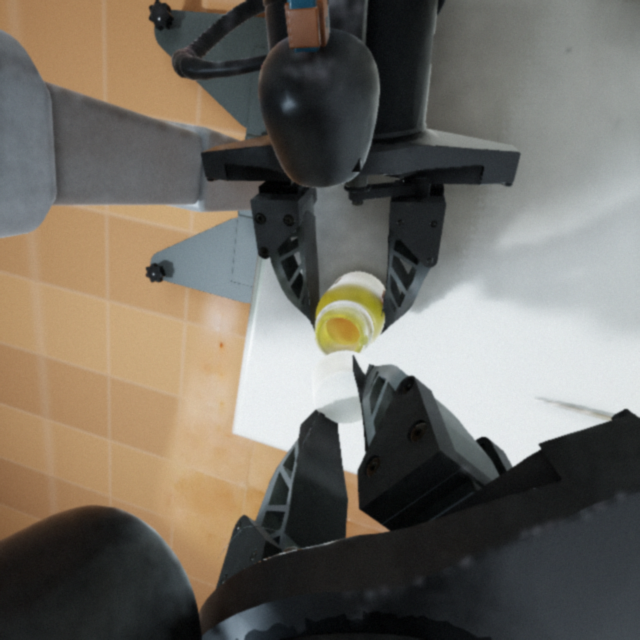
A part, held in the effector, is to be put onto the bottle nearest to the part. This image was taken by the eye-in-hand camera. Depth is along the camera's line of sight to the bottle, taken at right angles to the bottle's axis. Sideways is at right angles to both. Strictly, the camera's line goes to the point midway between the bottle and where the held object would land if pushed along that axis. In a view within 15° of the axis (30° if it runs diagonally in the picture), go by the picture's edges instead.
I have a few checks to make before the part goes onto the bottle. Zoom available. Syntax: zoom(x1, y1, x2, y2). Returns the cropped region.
zoom(290, 260, 460, 430)
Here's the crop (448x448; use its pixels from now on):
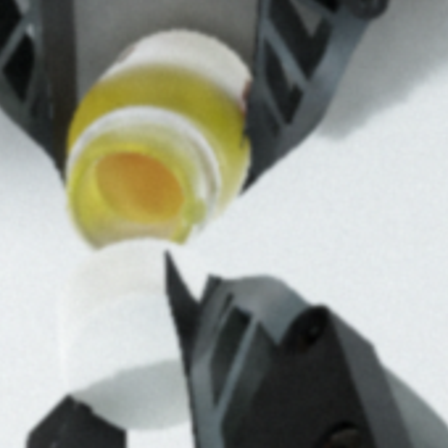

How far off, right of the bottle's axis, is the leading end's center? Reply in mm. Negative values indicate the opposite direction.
8.8

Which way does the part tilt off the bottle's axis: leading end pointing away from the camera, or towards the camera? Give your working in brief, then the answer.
Leading end at x=141, y=308
10 mm back along its center line: x=146, y=342
If it were straight, that would be at x=132, y=333
The difference has a component of 4.0 px away from the camera
At about 4.97 px/mm, that's 4.0 / 4.97 = 0.8 mm
Its back end leans asin(0.8 / 10) = 5° that way, so its leading end points towards the camera
Final answer: Towards

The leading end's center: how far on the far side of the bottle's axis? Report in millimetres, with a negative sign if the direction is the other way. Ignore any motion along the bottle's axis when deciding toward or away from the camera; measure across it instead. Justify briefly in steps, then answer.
Leading end at x=141, y=308, bottle at x=133, y=207
Gap along the axis ≈ 10.6 mm
Pushed straight on, it lands at x=150, y=284
Its miss has a component of 64.7 px away from the camera
Scale that way ≈ 4.68 px/mm
Offset = 64.7 / 4.68 = 13.8 mm
Final answer: 13.8

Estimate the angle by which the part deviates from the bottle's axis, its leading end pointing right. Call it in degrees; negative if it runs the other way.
-17

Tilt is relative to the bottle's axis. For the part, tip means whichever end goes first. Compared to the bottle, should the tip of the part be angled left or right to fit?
Right.
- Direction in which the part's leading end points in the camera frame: [-0.04, -0.47, 0.88]
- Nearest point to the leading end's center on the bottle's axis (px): x=123, y=227
